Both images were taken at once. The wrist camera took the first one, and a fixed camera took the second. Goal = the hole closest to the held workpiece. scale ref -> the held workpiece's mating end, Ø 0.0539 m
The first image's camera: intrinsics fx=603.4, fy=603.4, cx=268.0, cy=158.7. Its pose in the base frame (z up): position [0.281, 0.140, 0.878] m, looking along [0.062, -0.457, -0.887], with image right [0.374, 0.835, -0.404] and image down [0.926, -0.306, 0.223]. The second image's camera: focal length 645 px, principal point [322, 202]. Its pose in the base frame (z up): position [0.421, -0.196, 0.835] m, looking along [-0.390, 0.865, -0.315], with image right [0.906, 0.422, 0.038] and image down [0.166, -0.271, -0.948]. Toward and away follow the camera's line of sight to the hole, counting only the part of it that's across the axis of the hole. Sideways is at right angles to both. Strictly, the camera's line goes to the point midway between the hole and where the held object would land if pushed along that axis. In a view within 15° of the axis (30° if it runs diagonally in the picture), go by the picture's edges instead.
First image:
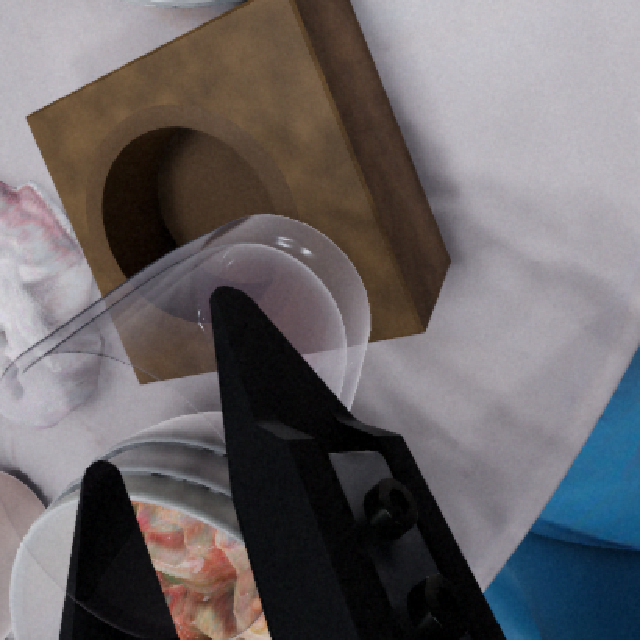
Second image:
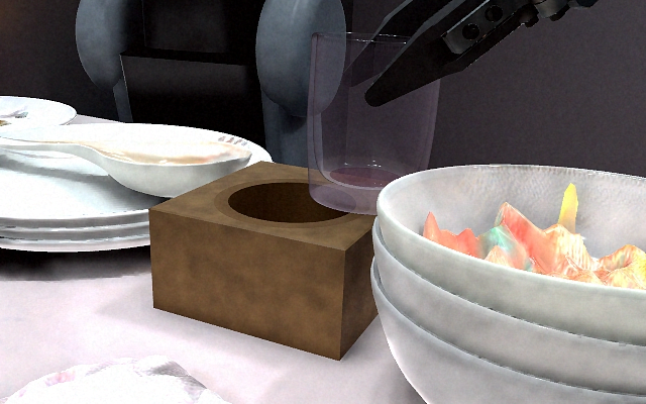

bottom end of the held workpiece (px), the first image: [277, 303]
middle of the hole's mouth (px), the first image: [185, 228]
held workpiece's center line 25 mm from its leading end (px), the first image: [236, 354]
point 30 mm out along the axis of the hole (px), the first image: [115, 271]
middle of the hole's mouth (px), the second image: [292, 200]
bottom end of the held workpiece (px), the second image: [363, 197]
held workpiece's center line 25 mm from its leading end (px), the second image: [368, 142]
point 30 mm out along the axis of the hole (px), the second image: [294, 132]
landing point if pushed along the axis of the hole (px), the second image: [363, 199]
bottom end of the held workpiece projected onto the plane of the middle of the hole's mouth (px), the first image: [279, 301]
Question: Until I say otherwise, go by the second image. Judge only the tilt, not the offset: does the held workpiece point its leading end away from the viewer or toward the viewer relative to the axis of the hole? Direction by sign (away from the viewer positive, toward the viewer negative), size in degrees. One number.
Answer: -0.6
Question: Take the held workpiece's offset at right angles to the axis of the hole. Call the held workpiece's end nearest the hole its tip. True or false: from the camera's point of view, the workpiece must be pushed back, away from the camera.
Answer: False
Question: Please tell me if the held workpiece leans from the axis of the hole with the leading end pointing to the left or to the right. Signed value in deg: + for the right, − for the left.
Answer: -1.5
